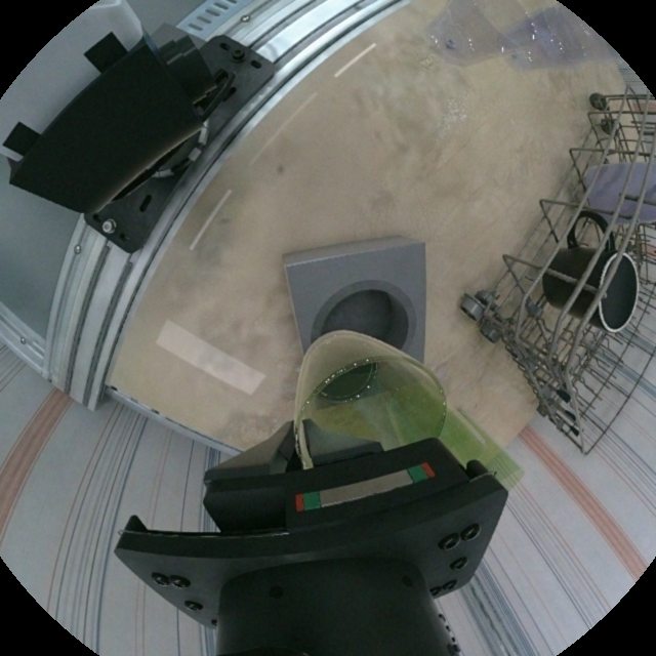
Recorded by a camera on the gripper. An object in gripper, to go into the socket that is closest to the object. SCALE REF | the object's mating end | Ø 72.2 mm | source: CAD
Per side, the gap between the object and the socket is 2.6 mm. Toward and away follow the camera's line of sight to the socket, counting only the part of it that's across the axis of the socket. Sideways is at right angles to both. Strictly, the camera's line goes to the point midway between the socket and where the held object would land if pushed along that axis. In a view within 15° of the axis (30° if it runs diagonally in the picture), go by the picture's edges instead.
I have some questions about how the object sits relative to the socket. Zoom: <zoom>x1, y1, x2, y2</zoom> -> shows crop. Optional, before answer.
<zoom>190, 250, 470, 530</zoom>
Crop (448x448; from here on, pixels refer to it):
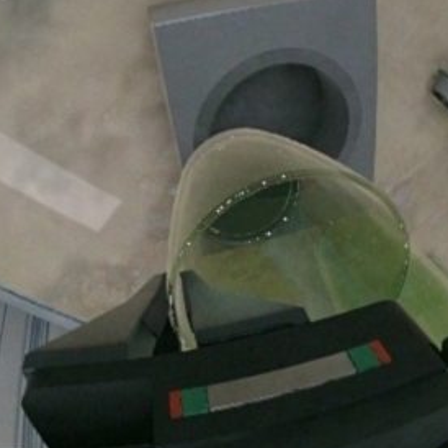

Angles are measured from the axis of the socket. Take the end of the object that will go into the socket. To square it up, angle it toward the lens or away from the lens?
Toward the lens

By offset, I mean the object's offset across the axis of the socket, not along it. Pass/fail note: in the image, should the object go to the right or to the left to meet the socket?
To the right

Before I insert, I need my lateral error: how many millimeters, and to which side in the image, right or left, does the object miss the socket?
31.9 mm, left

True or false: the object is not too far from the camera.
False

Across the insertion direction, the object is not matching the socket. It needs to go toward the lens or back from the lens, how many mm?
Toward the lens, 6.0 mm.

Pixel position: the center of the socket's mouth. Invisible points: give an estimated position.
[282, 135]

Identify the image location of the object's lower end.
[240, 188]

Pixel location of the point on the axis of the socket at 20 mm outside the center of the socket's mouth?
[296, 154]

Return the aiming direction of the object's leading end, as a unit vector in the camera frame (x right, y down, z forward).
[-0.17, -0.23, 0.96]

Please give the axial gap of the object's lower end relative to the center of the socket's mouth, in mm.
11.7 mm

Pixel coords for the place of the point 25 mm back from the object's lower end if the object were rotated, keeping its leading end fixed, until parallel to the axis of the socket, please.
[254, 217]

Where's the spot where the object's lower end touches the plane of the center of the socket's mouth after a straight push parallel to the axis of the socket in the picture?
[234, 175]
